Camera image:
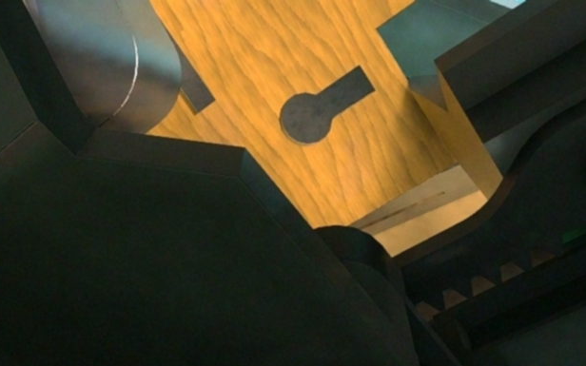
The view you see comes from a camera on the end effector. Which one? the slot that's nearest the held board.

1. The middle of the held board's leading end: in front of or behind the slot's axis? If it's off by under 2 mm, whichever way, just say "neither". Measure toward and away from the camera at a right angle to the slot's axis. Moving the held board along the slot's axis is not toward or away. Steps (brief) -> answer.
Leading end at [344, 226], slot at [345, 235]
Gap along the axis ≈ 9.8 mm
Pushed straight in, it lands at [358, 255]
Its miss has a component of 23.9 px toward the viewer
Scale that way ≈ 0.75 px/mm
Offset = 23.9 / 0.75 = 31.9 mm
=> in front
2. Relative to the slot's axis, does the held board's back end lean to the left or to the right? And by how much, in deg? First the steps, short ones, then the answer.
Leading end at [344, 226]
50 mm back along its center line: [246, 80]
If it were straight, that would be at [270, 66]
The difference has a component of 27.0 px to the left
At about 3.62 px/mm, that's 27.0 / 3.62 = 7.5 mm
Its back end leans asin(7.5 / 50) = 9° that way, so its leading end points to the right
=> 9 degrees left
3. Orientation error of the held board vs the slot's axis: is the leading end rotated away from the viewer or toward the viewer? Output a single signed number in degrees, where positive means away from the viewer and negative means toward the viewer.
+2
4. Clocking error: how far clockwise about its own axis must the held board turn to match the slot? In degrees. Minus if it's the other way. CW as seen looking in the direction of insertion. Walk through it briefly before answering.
Across its leading end, its midline runs from [249, 281] to [456, 161]
Matched to the slot, that would run from [246, 287] to [453, 158]
So it's rolled about 7° clockwise
=> -7
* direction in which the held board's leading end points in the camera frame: [0.56, 0.81, 0.17]
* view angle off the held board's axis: 77 degrees
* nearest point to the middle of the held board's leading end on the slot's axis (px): [333, 210]
